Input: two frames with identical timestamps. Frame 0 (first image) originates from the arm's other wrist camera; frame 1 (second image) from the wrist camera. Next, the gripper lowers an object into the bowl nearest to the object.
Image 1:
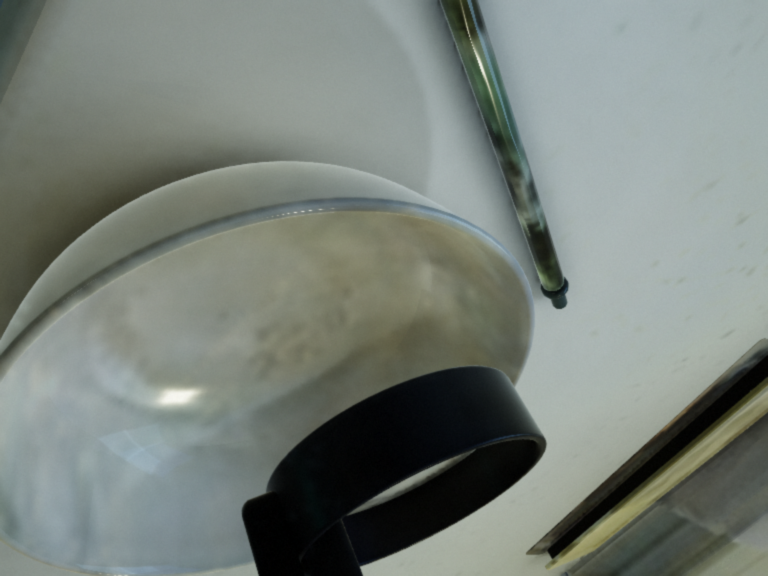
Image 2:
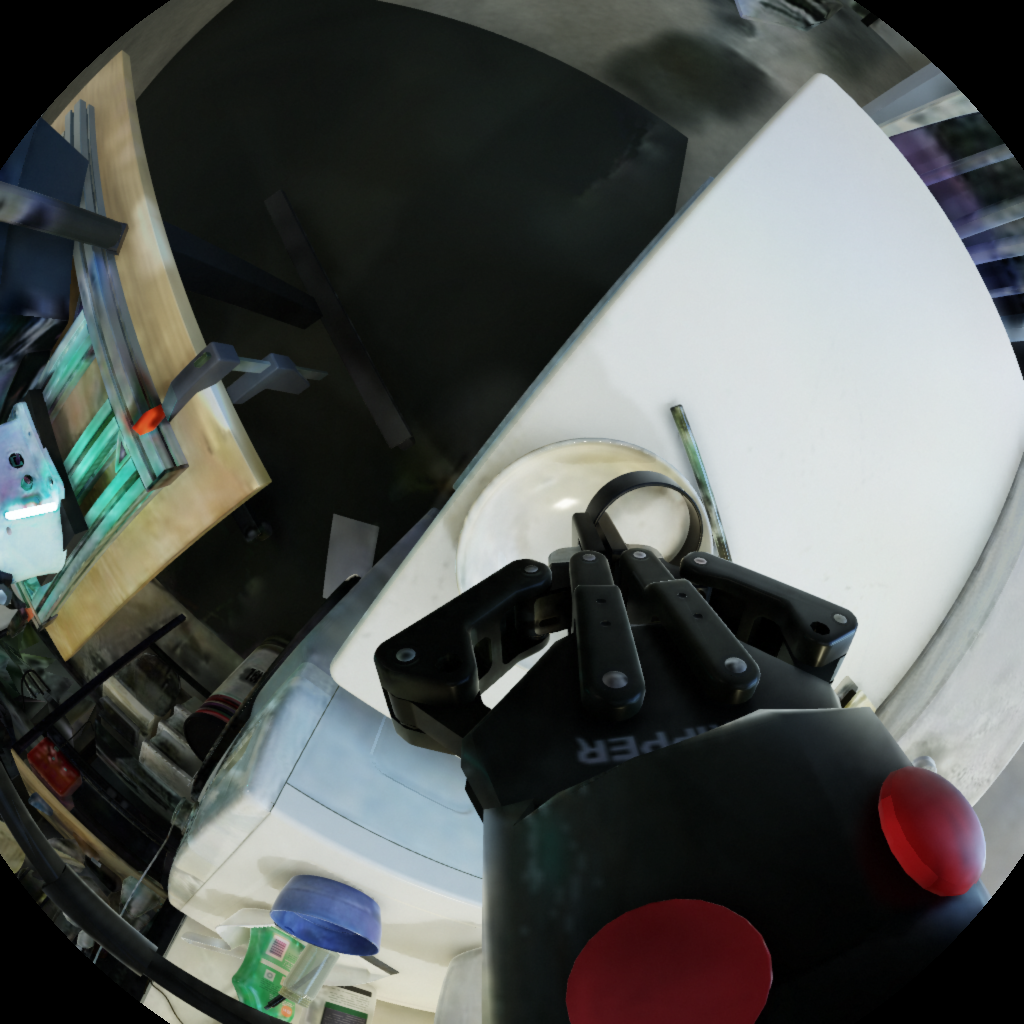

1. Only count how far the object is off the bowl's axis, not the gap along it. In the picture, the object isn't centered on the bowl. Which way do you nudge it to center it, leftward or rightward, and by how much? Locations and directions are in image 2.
Leftward, 13 mm
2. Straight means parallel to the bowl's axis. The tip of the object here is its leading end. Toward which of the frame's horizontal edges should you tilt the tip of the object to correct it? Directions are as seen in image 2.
Toward the bottom edge
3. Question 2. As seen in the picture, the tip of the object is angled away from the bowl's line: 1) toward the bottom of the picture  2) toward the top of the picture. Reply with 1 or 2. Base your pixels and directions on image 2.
2
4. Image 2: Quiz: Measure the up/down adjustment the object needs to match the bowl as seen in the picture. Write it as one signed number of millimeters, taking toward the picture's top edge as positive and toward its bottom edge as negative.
-35 mm
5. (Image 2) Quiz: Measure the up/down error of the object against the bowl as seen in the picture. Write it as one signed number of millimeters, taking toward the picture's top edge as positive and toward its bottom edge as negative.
+35 mm
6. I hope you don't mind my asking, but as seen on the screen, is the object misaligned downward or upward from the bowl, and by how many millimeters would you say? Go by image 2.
Upward, 35 mm
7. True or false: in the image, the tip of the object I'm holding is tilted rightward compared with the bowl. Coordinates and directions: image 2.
False
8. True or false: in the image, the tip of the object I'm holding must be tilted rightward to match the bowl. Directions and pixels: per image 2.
True
